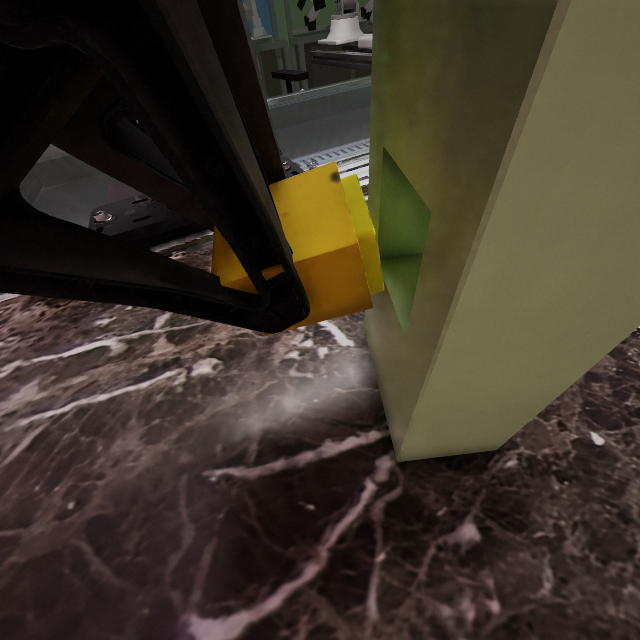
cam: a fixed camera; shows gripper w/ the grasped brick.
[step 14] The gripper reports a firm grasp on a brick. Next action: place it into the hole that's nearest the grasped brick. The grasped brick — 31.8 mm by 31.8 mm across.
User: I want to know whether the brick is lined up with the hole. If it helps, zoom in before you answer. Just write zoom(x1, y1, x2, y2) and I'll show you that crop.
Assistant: zoom(160, 40, 510, 390)
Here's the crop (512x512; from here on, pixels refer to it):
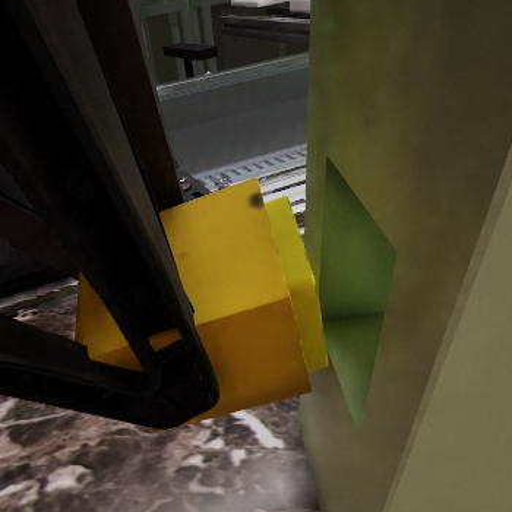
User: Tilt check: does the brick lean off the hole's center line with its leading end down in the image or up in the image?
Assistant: up
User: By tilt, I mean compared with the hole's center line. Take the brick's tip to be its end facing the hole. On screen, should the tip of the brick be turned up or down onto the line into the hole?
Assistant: down
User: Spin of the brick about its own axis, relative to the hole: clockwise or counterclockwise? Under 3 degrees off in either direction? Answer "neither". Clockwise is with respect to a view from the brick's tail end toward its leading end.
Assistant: clockwise
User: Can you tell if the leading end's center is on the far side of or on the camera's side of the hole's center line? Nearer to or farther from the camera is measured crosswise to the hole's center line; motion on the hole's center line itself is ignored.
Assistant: far side
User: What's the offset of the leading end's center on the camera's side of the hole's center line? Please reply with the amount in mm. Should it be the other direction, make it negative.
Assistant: -9
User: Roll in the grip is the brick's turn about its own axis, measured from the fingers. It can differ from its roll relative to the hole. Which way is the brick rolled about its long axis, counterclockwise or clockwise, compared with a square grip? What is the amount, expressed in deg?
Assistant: clockwise, 13 degrees
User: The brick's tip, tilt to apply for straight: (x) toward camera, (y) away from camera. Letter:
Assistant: y
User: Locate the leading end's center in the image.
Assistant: (308,285)
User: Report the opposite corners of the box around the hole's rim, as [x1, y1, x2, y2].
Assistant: [316, 154, 397, 436]
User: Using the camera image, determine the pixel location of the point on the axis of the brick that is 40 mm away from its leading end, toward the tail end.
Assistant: (131,339)
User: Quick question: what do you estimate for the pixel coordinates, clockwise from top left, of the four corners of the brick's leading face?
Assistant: (285,187), (317,288), (329,371), (303,283)
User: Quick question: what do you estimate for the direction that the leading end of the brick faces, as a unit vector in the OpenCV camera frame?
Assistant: [0.95, -0.25, -0.18]
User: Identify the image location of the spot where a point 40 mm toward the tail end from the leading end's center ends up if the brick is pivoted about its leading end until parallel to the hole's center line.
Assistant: (116,311)
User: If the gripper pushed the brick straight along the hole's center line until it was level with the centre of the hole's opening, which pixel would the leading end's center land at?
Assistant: (329,282)
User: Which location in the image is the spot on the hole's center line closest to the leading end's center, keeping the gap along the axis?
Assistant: (320,301)
